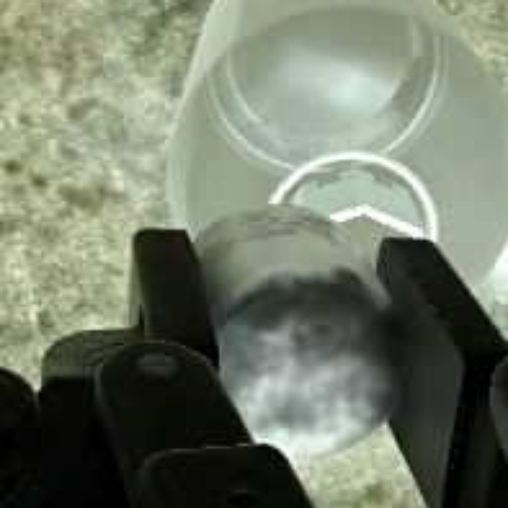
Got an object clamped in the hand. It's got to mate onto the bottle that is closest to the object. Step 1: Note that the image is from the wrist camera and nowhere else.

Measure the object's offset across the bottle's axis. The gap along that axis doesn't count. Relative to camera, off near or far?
Near

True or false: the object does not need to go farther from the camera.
False

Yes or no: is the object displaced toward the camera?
Yes

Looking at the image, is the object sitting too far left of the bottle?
Yes

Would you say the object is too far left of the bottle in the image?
Yes

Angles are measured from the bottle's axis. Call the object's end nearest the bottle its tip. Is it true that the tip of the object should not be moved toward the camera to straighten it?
Yes

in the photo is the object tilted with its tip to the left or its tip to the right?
left

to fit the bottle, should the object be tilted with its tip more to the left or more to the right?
right
